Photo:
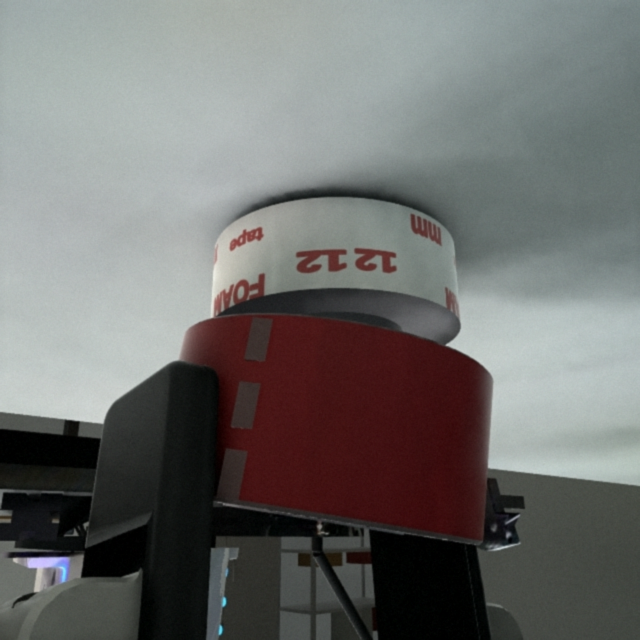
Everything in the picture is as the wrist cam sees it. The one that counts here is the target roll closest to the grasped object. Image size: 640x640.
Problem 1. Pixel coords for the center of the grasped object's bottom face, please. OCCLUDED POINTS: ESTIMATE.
[335, 366]

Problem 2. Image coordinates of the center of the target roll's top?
[334, 334]

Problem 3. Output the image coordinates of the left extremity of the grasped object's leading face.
[186, 344]

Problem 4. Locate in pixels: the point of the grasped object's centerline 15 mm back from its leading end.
[322, 452]

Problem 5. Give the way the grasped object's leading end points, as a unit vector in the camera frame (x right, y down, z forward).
[0.15, -0.94, 0.31]

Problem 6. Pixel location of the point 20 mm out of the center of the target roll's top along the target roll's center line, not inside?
[336, 443]

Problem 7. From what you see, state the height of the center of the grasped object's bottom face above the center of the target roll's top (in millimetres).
7.4

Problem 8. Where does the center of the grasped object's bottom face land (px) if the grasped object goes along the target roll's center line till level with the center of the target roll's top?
[335, 325]

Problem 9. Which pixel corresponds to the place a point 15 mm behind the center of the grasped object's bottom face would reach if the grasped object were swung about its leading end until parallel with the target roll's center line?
[336, 453]

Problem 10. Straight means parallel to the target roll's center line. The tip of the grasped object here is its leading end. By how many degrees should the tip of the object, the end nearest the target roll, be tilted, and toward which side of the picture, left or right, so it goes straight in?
9° to the left

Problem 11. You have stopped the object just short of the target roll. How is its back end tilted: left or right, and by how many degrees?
Left, 9°

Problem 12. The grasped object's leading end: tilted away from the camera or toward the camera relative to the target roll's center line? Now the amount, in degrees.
1° toward

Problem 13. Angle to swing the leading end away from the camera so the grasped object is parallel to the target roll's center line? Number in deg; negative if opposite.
1

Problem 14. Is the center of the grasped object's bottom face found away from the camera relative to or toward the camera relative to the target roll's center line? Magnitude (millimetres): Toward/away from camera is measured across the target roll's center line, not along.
5.4 mm toward

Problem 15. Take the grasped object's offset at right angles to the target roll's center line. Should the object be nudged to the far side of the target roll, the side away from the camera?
Yes
